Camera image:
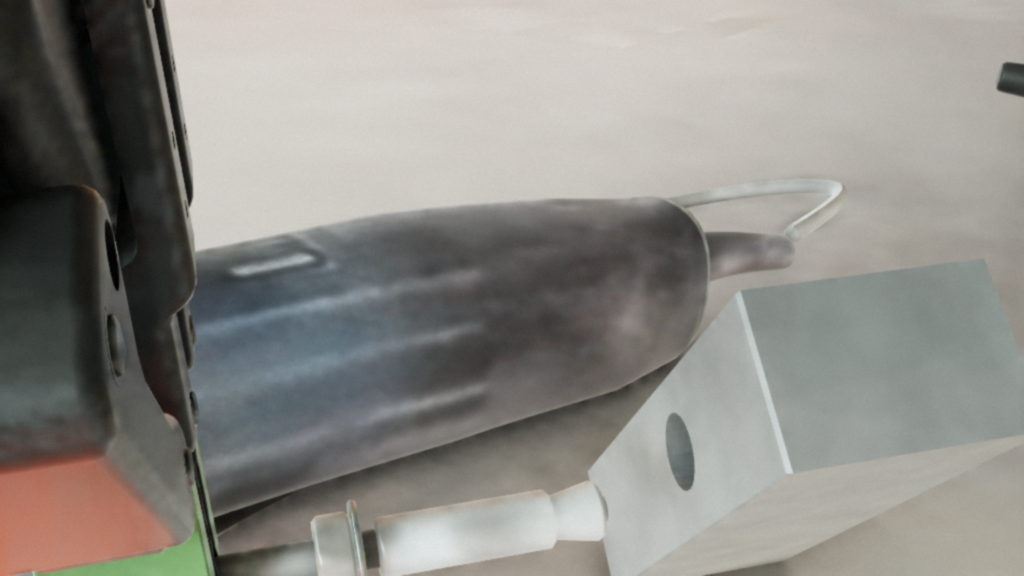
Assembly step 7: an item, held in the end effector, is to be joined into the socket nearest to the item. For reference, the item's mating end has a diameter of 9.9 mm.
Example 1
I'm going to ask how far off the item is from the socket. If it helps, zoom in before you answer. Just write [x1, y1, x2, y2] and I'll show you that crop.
[360, 56, 880, 576]
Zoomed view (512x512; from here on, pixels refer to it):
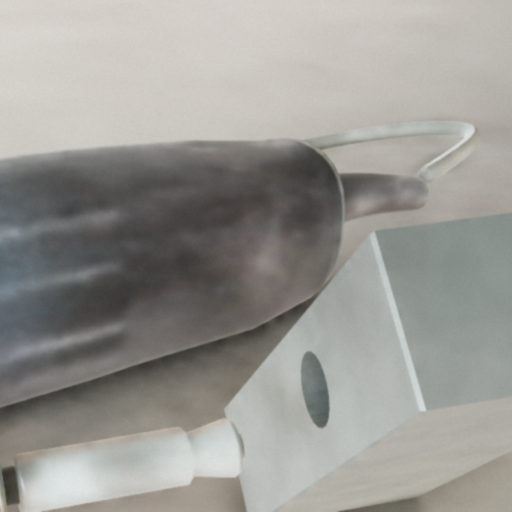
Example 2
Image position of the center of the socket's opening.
(314, 389)
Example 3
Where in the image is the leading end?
(240, 445)
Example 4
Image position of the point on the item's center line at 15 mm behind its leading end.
(154, 460)
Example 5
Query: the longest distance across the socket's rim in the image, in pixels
79
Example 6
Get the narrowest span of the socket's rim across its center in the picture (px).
25
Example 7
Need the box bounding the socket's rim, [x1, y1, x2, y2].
[300, 351, 329, 428]
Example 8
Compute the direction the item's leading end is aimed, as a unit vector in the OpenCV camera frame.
[0.97, -0.13, 0.21]
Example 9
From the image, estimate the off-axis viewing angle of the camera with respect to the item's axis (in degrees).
75
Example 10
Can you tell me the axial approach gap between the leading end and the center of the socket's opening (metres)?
0.0163
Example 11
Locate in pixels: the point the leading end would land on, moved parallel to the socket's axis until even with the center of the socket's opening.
(331, 430)
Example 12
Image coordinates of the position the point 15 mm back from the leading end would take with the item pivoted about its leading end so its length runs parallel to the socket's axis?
(154, 460)
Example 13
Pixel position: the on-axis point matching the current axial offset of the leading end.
(226, 403)
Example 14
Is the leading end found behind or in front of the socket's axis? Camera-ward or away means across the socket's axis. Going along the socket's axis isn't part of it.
in front
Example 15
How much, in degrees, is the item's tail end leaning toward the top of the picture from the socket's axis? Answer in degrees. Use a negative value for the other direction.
0
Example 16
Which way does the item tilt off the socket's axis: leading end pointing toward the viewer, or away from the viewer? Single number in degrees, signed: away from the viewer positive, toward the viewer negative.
0
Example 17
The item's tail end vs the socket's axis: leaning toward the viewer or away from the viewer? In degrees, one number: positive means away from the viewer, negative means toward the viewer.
0
